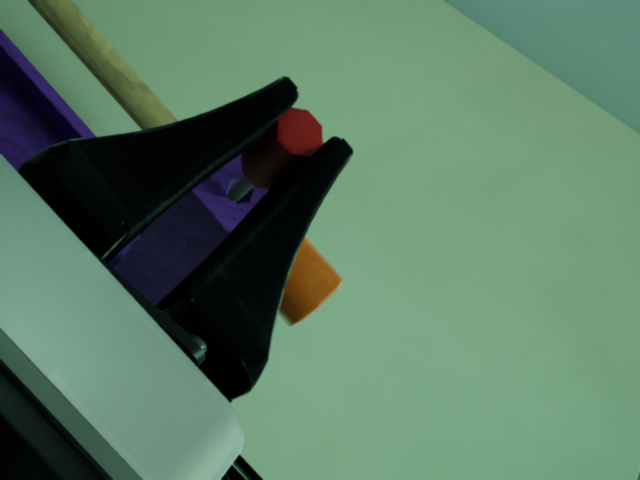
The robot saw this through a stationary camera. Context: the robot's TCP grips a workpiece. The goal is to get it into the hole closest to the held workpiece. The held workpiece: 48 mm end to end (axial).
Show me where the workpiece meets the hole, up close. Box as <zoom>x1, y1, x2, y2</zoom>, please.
<zoom>160, 140, 260, 240</zoom>
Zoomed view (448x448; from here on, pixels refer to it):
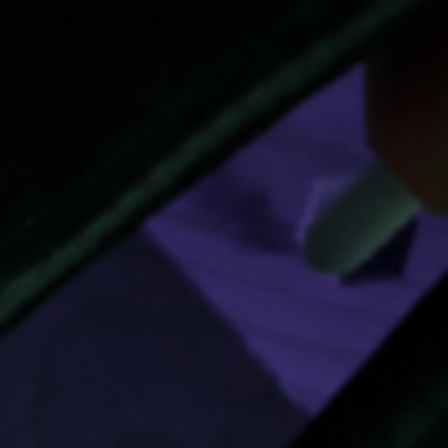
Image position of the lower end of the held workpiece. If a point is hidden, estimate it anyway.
[318, 259]
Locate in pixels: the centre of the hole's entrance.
[358, 228]
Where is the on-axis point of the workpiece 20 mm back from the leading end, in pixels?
[437, 145]
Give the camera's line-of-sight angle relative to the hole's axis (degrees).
23.8°
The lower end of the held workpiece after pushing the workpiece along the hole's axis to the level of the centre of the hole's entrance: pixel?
[310, 267]
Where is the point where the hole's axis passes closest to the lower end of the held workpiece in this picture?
[367, 220]
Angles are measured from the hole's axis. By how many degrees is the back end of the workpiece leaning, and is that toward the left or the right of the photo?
4.1°, toward the right.
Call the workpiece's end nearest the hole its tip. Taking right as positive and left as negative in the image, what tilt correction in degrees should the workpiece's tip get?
4.1°
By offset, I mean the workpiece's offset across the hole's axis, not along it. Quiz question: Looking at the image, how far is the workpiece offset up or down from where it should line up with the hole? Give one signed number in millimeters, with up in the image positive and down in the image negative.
-3 mm
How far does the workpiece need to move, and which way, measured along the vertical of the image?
3 mm toward the top
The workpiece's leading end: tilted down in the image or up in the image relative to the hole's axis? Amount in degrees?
down, 4.1°
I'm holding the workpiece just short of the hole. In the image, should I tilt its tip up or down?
Up
